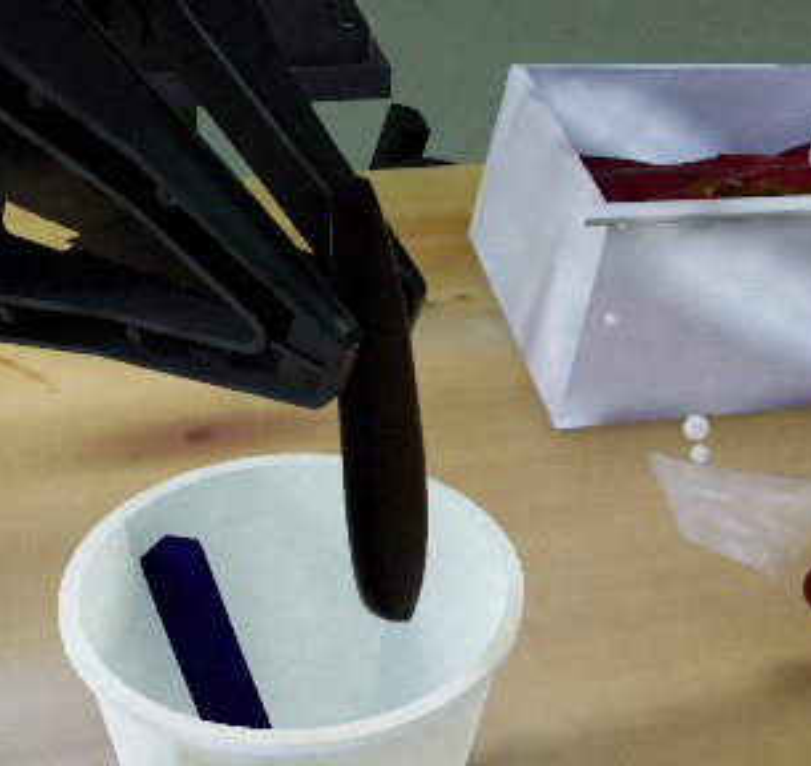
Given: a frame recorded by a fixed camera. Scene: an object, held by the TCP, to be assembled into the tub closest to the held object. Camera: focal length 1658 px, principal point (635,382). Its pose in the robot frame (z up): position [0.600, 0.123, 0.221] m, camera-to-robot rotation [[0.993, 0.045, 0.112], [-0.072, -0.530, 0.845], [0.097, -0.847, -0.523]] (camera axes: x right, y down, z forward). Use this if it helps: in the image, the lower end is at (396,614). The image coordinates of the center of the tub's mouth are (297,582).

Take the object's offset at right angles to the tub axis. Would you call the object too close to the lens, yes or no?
Yes
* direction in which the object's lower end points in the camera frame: [-0.02, 0.82, 0.57]
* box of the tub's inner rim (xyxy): [80, 463, 502, 729]
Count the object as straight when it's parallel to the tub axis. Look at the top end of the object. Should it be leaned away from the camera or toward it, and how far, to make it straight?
Away from the camera, 2 degrees
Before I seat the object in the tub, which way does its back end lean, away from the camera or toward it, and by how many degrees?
Toward the camera, by 2 degrees.
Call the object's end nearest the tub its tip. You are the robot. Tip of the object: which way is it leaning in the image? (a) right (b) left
a
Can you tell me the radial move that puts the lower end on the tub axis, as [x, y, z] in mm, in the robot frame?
[-16.7, 18.9, 0.0]
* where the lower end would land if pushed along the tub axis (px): (394,663)
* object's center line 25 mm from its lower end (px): (384,484)
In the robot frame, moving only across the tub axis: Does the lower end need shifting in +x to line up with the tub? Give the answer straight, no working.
no
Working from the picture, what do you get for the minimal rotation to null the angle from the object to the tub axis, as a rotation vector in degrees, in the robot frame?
[-3, 5, 0]
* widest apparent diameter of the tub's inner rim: 424 px
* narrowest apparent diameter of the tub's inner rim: 264 px
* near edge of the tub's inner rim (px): (290,730)
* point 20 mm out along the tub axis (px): (296,482)
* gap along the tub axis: 9.8 mm
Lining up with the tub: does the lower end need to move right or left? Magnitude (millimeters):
15.3 mm left
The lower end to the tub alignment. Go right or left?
left
